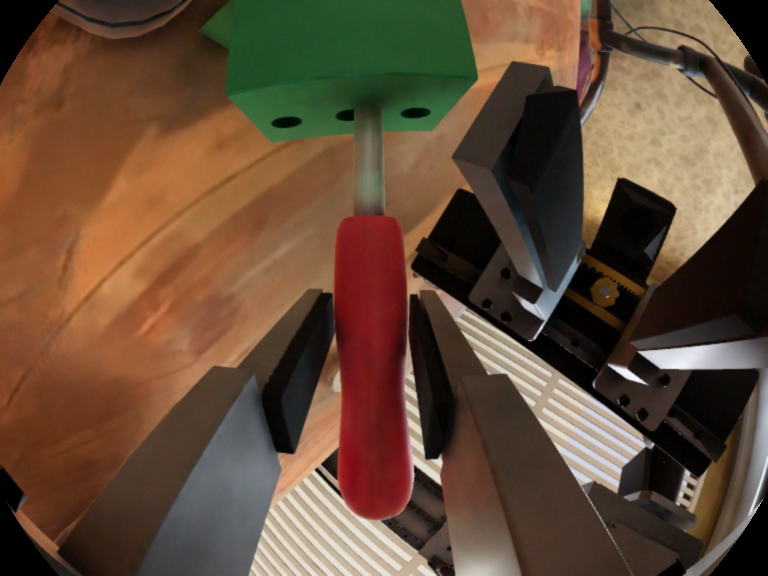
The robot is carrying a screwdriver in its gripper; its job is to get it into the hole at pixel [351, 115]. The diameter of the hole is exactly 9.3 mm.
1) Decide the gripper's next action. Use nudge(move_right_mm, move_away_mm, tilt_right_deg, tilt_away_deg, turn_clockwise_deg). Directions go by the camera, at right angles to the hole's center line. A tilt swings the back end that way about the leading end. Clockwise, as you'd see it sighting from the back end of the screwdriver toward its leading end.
nudge(-4.9, 7.1, 4, 10, 0)
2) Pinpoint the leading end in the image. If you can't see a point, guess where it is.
(368, 111)
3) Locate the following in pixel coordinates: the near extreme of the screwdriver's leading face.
(368, 103)
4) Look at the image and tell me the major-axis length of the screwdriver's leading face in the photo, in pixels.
29
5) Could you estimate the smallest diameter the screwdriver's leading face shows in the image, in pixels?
15
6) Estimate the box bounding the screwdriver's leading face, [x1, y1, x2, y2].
[354, 103, 383, 118]
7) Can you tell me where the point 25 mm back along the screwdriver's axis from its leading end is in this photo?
(368, 197)
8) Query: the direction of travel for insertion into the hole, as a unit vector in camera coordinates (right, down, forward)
[-0.08, -0.98, -0.20]
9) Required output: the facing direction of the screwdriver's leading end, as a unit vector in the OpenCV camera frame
[-0.02, -1.00, -0.03]
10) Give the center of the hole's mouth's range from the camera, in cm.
9.2 cm
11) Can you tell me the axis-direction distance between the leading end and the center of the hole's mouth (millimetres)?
1.9
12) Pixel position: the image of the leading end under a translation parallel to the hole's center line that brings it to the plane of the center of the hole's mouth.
(368, 104)
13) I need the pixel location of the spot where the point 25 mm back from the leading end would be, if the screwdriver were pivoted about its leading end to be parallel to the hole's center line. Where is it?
(375, 199)
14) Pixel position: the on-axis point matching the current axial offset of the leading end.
(351, 121)
